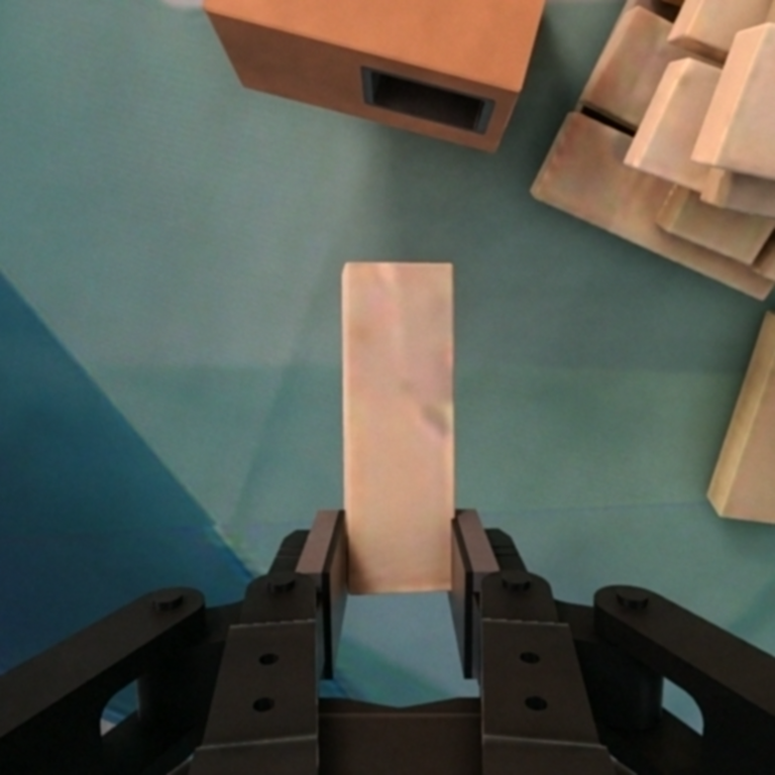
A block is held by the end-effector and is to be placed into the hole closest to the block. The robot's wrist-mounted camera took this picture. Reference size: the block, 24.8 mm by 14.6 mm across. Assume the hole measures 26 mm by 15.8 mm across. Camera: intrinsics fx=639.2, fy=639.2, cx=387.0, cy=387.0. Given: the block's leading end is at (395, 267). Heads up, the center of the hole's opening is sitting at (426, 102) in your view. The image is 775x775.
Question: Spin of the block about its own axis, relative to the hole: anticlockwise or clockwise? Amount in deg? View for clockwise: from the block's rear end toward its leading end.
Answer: clockwise, 8 deg
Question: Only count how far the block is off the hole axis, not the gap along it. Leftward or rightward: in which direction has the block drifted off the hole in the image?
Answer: Rightward
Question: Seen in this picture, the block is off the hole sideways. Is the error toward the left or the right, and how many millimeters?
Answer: Toward the right, 3 mm
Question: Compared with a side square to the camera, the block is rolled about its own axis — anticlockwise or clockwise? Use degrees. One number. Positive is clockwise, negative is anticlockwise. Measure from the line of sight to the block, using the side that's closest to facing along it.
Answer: 8
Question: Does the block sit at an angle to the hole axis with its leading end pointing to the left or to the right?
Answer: left
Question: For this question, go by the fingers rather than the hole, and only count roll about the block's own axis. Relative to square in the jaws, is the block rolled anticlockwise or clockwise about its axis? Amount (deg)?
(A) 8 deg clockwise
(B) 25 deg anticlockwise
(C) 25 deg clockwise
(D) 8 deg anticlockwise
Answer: A
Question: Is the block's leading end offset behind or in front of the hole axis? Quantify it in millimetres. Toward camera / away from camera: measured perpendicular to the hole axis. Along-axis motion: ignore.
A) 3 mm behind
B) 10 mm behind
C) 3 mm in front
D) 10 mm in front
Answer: A
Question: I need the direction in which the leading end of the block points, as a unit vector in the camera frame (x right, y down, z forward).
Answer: [-0.01, -1.00, -0.02]
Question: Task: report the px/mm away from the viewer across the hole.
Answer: 2.0
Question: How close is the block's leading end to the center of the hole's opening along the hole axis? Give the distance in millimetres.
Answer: 38 mm
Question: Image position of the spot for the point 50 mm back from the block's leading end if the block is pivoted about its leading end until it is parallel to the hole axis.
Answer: (340, 472)
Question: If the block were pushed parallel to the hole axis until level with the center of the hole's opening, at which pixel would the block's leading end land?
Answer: (437, 112)
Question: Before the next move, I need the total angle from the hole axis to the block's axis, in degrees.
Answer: 16 deg
